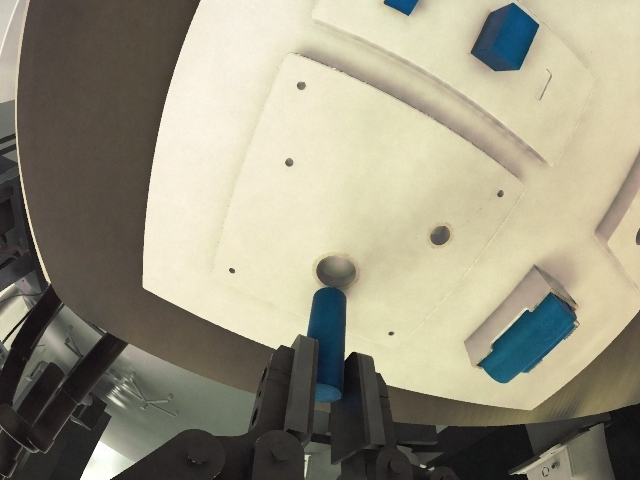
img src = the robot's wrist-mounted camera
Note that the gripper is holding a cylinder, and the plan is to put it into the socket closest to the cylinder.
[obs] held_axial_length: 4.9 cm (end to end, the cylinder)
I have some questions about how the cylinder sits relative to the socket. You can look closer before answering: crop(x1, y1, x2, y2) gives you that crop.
crop(230, 220, 420, 410)
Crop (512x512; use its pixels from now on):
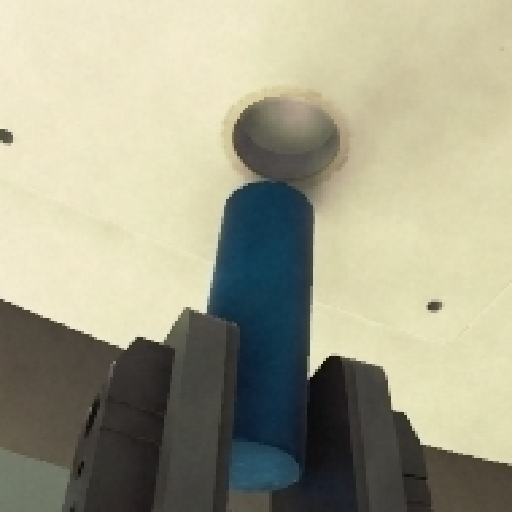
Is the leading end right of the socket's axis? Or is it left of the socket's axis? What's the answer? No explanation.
left
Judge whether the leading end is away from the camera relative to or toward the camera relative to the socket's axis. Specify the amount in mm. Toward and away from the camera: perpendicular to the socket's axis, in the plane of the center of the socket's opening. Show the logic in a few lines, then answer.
Leading end at (269, 213), socket at (285, 141)
Gap along the axis ≈ 5.7 mm
Pushed straight in, it lands at (271, 192)
Its miss has a component of 52.7 px away from the camera
Scale that way ≈ 4.56 px/mm
Offset = 52.7 / 4.56 = 11.6 mm
Answer: away, 11.6 mm
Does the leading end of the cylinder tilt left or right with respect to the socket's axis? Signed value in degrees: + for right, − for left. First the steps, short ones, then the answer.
Leading end at (269, 213)
30 mm back along its center line: (255, 353)
If it were straight, that would be at (253, 349)
The difference has a component of 2.9 px right
At about 7.03 px/mm, that's 2.9 / 7.03 = 0.4 mm
Its rear end leans asin(0.4 / 30) = 1° that way, so its leading end points left
Answer: -1
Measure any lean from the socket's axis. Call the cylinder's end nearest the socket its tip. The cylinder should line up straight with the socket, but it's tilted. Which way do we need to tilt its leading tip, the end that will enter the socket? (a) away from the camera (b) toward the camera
a
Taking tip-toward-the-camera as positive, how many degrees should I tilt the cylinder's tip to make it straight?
-2 degrees
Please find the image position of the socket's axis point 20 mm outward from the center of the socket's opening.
(278, 219)
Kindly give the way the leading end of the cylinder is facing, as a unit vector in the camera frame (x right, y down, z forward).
[0.09, -0.51, 0.85]
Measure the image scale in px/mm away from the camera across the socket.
4.8
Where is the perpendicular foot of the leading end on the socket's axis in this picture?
(284, 161)
